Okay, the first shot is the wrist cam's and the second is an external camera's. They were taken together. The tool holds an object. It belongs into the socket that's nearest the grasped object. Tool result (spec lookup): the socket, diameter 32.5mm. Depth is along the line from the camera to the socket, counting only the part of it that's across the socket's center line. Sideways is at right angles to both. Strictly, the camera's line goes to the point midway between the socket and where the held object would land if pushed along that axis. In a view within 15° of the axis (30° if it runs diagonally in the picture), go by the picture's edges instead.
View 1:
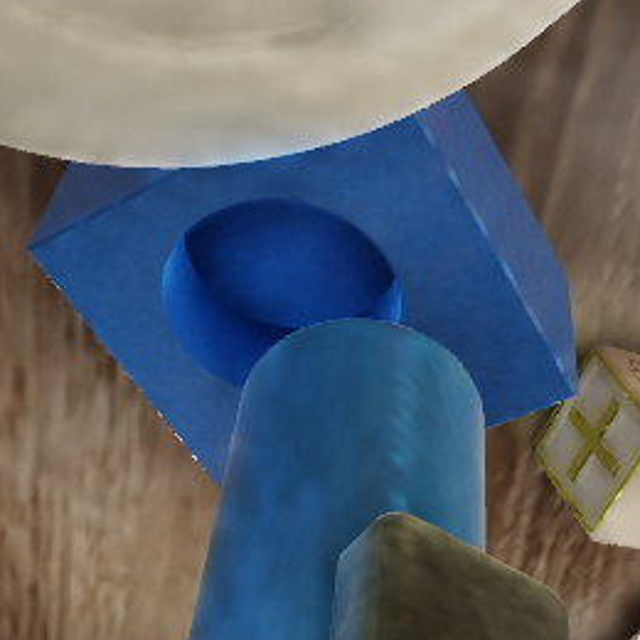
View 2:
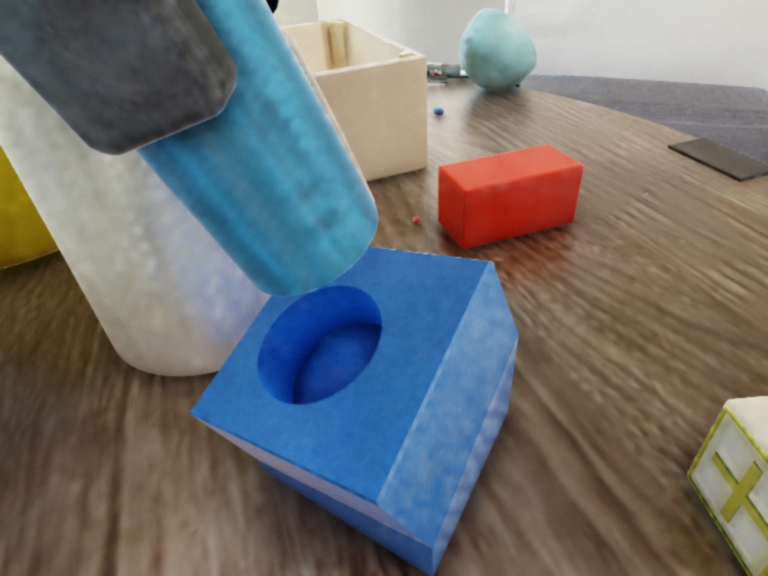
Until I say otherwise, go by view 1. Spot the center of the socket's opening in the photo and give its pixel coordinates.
(280, 303)
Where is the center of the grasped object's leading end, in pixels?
(361, 417)
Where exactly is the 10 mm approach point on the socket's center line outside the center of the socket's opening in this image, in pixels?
(271, 347)
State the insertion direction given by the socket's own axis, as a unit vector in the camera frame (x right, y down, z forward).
[0.12, -0.67, 0.73]
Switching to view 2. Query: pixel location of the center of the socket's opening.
(317, 340)
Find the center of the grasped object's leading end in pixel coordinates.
(314, 242)
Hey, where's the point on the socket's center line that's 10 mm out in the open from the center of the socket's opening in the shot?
(296, 315)
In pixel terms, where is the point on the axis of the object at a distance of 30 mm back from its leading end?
(225, 115)
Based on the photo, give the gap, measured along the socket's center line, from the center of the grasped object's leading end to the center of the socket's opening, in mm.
23.0 mm
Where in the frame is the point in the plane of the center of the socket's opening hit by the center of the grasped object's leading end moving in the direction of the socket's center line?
(360, 307)
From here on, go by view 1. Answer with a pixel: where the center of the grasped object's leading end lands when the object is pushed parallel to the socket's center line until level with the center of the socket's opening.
(373, 307)
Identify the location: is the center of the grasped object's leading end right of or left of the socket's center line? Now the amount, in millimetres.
Right, 12.5 mm
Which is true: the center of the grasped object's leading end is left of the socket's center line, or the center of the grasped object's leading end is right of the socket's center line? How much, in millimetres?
Right, 12.5 mm
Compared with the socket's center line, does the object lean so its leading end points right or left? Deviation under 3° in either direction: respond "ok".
ok
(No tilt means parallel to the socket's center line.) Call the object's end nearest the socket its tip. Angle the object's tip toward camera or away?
toward
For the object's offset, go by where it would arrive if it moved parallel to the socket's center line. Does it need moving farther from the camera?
Yes.
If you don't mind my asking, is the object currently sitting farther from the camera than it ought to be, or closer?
closer
